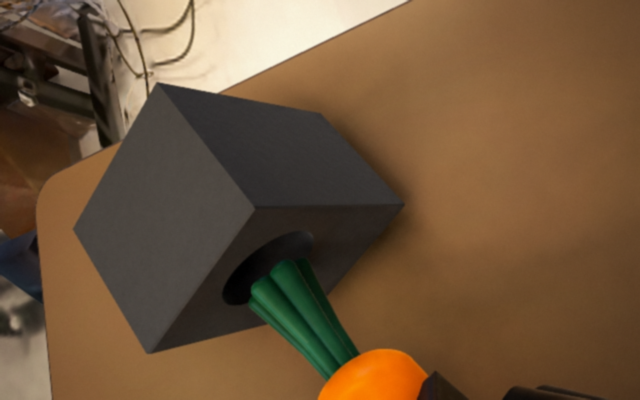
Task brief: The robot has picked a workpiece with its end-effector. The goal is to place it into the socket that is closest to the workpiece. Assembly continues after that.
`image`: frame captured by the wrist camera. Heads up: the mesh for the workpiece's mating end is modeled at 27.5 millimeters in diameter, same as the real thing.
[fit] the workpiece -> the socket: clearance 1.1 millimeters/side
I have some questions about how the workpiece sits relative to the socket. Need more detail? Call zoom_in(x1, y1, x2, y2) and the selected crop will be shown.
zoom_in(150, 160, 390, 400)
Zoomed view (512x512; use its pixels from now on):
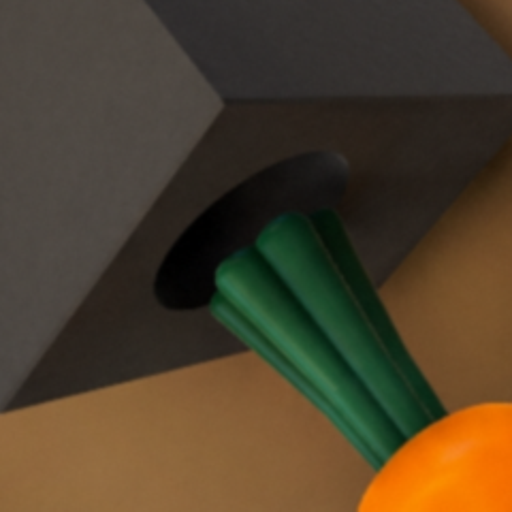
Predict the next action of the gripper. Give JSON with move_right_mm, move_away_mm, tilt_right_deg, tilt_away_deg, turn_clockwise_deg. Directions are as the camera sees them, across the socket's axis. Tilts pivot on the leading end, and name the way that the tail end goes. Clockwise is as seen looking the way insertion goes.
{"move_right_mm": 0.3, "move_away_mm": -1.9, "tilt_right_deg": -1, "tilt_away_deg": 1, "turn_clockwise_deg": 0}
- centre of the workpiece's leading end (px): [266, 251]
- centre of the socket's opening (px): [254, 232]
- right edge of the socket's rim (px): [347, 162]
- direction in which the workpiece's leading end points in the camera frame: [-0.60, -0.68, 0.43]
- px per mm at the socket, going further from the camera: 3.0
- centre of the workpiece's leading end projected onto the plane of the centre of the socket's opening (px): [256, 238]
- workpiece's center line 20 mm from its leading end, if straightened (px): [357, 373]
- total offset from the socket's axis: 2.0 mm
